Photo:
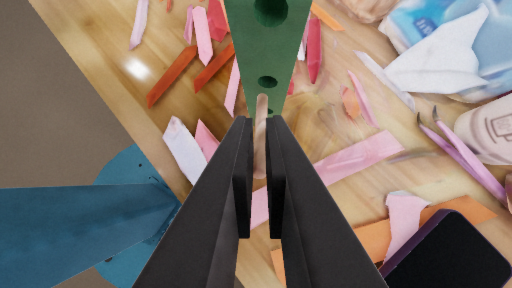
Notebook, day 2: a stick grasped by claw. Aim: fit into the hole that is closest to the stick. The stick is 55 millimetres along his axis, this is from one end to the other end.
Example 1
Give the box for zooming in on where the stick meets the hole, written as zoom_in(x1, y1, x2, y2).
zoom_in(200, 40, 300, 140)
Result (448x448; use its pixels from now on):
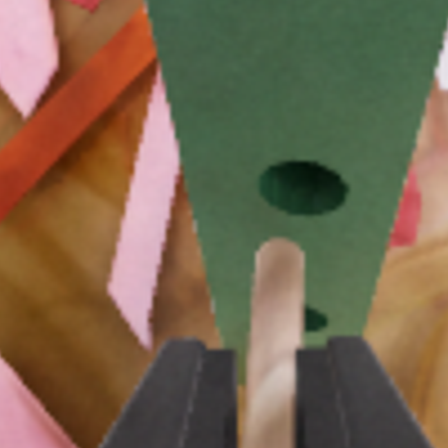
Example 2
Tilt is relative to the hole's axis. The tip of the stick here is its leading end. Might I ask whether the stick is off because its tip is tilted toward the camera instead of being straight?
No
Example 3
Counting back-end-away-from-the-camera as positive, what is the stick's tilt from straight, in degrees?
-23 degrees
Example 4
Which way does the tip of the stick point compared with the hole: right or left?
Left
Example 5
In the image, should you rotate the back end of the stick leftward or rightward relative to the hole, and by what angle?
Leftward, 4°
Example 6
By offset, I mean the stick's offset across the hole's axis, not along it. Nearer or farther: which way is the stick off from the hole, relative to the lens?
Farther
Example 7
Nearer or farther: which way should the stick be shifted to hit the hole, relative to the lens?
Nearer
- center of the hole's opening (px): (302, 190)
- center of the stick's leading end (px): (279, 255)
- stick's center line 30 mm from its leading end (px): (272, 418)
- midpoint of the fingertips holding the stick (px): (266, 447)
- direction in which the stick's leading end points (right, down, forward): [0.05, -0.82, 0.57]
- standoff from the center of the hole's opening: 0.8 cm
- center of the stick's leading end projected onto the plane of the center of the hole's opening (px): (287, 204)
